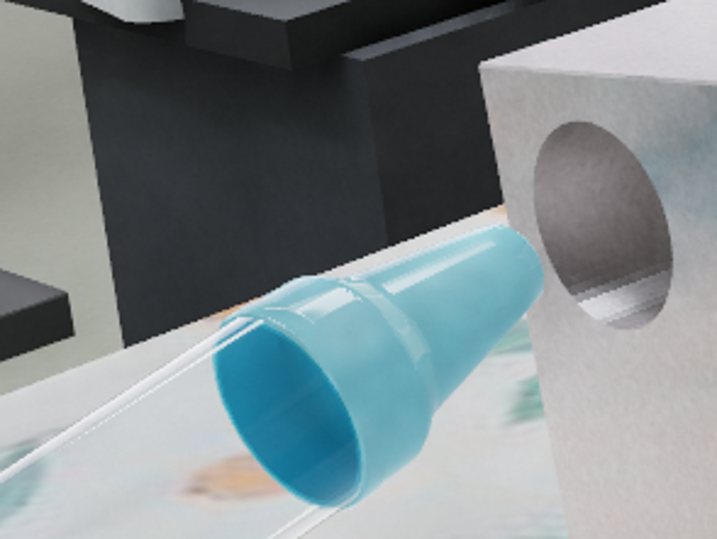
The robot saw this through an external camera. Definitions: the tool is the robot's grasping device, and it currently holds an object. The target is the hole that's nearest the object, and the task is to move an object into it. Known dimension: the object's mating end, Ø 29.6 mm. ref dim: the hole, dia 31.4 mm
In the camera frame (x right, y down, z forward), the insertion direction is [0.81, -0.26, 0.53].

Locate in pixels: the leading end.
(516, 259)

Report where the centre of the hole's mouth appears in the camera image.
(601, 225)

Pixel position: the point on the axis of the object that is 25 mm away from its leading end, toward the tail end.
(393, 342)

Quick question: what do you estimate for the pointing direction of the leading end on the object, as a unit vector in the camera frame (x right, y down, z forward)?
[0.72, -0.44, 0.54]

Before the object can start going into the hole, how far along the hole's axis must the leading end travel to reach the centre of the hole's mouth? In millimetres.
13.4 mm

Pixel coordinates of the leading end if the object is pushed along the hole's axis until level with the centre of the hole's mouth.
(589, 233)

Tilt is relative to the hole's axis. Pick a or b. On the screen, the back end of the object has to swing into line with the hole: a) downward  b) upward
b

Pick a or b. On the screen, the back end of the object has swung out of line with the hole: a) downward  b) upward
a

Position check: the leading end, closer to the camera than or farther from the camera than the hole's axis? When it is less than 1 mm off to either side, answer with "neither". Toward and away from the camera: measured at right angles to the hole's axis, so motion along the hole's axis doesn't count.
Farther

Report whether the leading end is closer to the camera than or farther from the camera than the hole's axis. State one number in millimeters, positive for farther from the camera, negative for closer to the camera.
3.5

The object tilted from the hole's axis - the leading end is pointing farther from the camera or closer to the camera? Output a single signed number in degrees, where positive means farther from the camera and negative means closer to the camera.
1

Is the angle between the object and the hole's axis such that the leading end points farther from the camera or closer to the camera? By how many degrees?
1° farther

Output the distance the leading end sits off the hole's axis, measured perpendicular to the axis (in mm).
3.6
